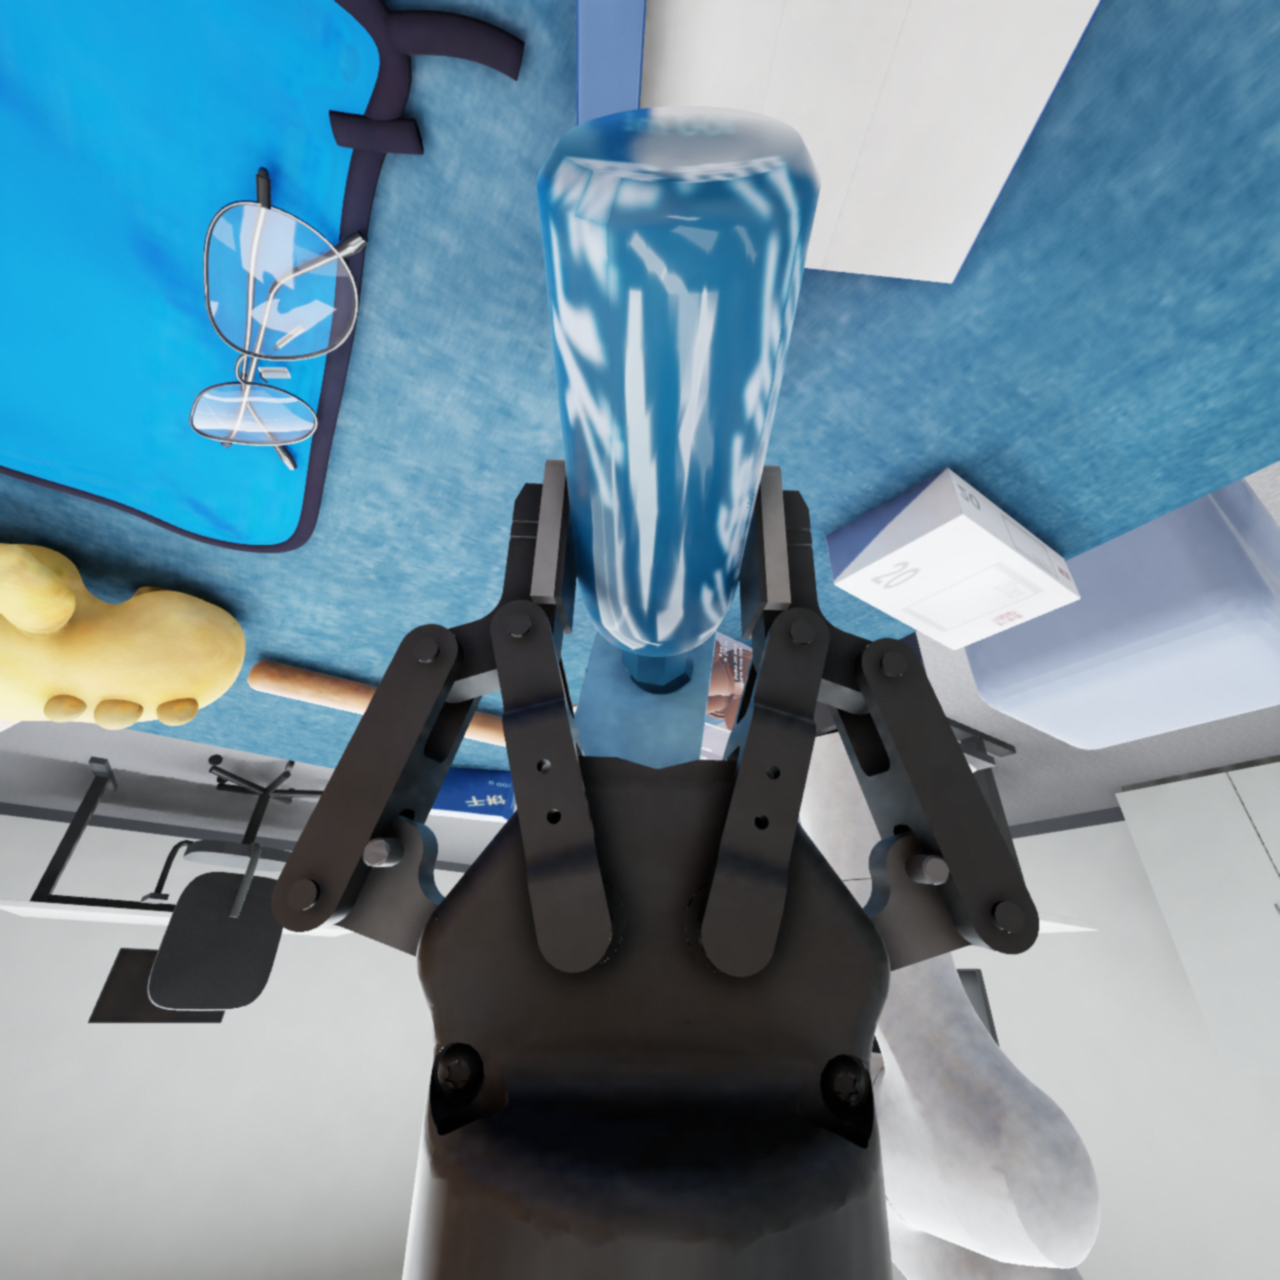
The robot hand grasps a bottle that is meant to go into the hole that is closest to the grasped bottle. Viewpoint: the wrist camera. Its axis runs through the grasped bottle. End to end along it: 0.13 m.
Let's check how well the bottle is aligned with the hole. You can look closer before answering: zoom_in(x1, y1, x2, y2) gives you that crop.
zoom_in(520, 440, 790, 710)
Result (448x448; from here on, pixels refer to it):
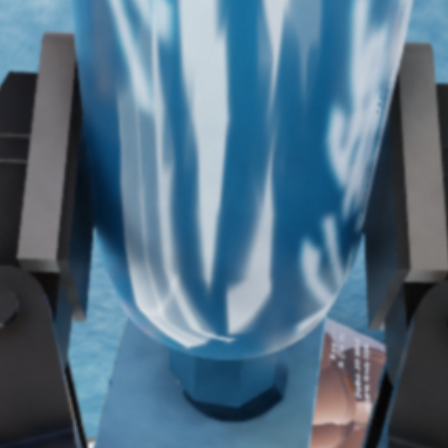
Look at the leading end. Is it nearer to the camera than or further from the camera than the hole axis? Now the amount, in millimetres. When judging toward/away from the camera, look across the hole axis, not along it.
nearer, 0.3 mm
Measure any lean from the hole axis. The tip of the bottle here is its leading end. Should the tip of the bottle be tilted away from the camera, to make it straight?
Yes
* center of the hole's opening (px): (233, 369)
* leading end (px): (224, 361)
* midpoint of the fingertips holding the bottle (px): (233, 101)
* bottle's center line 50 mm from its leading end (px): (234, 177)
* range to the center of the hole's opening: 19.0 cm
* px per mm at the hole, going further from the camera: 4.4
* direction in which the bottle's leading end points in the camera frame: [-0.01, 0.59, 0.81]
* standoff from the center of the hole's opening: 3.8 mm
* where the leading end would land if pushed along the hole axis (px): (223, 370)
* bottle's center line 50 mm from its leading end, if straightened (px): (232, 197)
